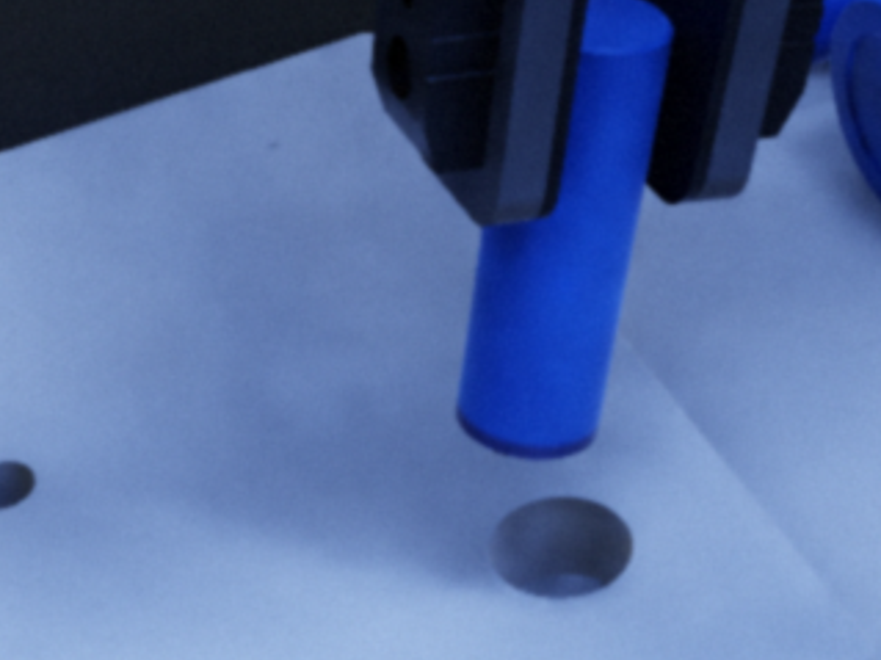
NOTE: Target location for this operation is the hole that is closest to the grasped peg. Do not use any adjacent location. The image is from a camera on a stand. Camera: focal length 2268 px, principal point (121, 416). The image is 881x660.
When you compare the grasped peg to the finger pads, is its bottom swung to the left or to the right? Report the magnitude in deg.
0.3° left
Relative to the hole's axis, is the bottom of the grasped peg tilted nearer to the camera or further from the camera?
Nearer
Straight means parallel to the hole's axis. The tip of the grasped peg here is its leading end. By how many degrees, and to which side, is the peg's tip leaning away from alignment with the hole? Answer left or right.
11.8 degrees, left
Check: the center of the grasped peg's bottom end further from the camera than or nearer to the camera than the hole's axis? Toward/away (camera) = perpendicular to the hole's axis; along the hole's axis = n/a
Nearer
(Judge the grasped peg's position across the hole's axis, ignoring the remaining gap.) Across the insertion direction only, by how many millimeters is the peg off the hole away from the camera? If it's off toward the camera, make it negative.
-1 mm
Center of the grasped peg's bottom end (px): (526, 422)
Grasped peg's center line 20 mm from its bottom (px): (551, 268)
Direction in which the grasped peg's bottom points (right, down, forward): [-0.04, 0.83, 0.56]
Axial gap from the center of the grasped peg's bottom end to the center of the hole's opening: 21 mm
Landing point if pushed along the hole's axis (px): (537, 554)
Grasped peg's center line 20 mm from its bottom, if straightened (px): (514, 284)
